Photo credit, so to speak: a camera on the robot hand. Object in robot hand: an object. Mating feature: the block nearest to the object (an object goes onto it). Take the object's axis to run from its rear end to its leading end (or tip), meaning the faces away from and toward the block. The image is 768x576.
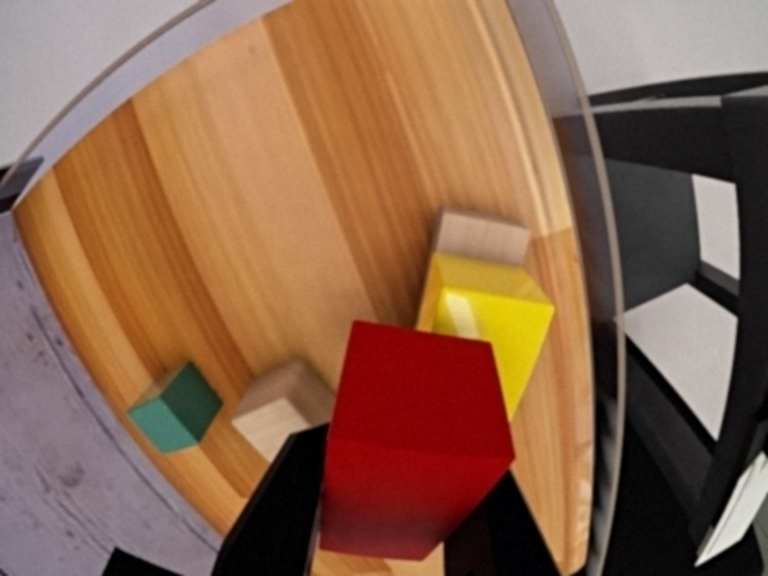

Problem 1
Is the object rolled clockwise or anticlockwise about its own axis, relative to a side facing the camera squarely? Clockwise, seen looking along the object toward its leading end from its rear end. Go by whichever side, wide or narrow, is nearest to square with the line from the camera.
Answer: clockwise
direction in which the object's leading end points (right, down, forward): [0.07, -0.54, 0.84]
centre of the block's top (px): (469, 399)
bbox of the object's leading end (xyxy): [332, 318, 493, 478]
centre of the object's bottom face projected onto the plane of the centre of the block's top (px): (397, 400)
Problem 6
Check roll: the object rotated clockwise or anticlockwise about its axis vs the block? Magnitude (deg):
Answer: clockwise, 1°
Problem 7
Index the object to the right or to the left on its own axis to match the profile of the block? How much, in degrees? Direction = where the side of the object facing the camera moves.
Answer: left, 1°
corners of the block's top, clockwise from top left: (440, 286), (558, 306), (487, 475), (395, 467)
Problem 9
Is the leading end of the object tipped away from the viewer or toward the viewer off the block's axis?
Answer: toward
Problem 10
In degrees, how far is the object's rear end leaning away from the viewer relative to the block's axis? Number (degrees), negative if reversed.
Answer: 11
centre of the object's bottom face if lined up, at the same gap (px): (473, 418)
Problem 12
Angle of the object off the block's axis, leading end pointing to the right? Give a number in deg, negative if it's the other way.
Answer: 2
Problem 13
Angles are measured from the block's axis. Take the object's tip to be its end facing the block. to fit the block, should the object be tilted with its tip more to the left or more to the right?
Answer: left
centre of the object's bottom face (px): (397, 419)
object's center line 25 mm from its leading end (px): (392, 508)
